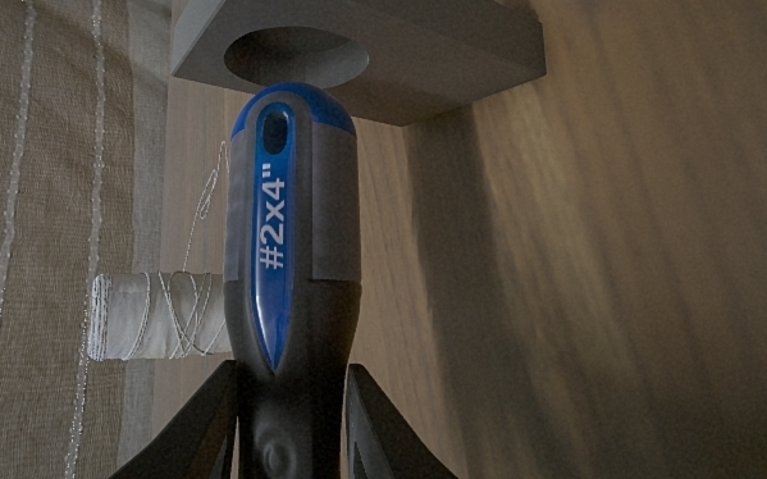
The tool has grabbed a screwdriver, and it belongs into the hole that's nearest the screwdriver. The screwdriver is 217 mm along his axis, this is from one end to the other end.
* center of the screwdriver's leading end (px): (294, 91)
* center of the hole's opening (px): (295, 63)
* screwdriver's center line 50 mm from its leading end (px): (291, 273)
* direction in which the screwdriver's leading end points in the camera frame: [0.01, -0.95, 0.31]
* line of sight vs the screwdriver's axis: 62 deg
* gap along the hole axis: 5 mm
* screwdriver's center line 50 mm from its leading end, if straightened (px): (288, 274)
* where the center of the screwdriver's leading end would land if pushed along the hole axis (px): (294, 73)
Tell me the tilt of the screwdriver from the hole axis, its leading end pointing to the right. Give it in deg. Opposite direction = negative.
-1
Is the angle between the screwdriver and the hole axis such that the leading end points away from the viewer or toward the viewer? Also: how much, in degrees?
away, 7 deg
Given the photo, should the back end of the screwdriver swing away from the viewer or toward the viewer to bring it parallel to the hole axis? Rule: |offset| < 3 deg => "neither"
away
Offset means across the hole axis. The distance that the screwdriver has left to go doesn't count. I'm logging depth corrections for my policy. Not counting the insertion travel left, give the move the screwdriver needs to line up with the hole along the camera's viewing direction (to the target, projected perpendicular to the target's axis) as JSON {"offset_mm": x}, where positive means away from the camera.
{"offset_mm": -7}
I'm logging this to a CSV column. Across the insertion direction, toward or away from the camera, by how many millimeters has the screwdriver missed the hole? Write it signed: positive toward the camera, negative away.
-7
